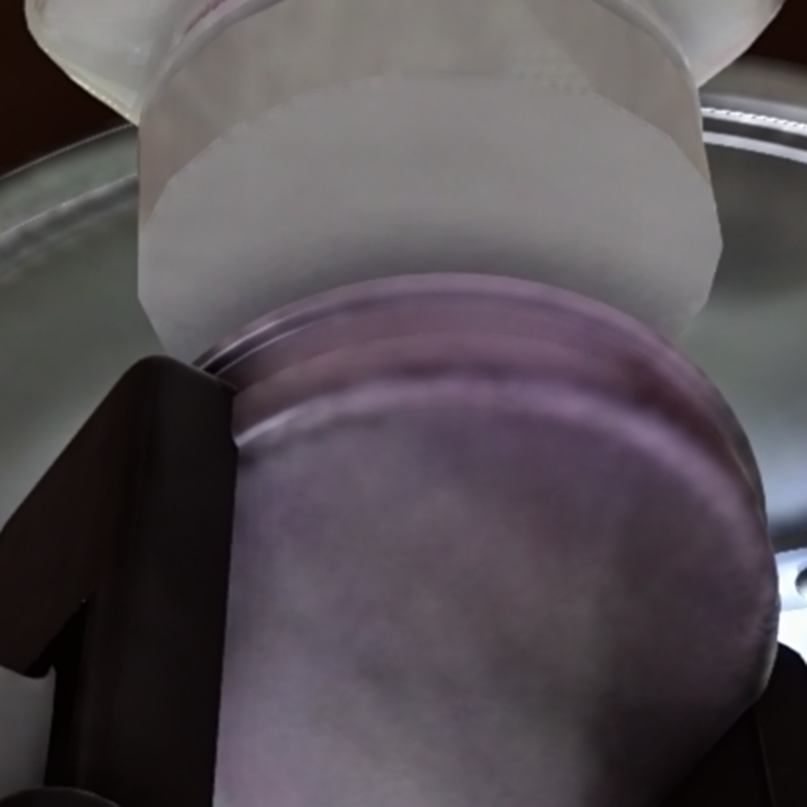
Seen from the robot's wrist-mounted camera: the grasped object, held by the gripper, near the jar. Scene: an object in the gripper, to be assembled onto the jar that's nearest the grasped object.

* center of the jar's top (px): (429, 272)
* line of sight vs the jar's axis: 51°
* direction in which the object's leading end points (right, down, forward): [-0.08, -0.51, 0.85]
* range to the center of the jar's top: 15.8 cm

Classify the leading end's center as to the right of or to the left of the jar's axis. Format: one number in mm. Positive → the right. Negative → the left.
-1.1

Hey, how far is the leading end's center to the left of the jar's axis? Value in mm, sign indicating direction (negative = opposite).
1.1
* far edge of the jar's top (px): (442, 440)

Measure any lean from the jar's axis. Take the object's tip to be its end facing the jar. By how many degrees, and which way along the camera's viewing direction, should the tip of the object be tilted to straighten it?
17° toward the camera

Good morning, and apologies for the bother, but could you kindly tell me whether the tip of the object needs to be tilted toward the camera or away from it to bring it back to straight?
Toward
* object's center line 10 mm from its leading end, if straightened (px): (444, 675)

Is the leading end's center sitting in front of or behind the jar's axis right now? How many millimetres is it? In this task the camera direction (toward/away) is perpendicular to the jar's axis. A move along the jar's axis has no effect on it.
behind, 14.0 mm

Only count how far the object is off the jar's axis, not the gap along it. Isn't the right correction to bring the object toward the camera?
Yes
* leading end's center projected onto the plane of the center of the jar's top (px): (423, 397)
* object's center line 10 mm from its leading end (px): (448, 645)

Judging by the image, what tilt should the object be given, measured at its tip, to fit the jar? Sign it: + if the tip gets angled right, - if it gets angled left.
2°

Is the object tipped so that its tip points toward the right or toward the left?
Its tip points toward the left.
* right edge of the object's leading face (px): (764, 508)
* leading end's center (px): (434, 543)
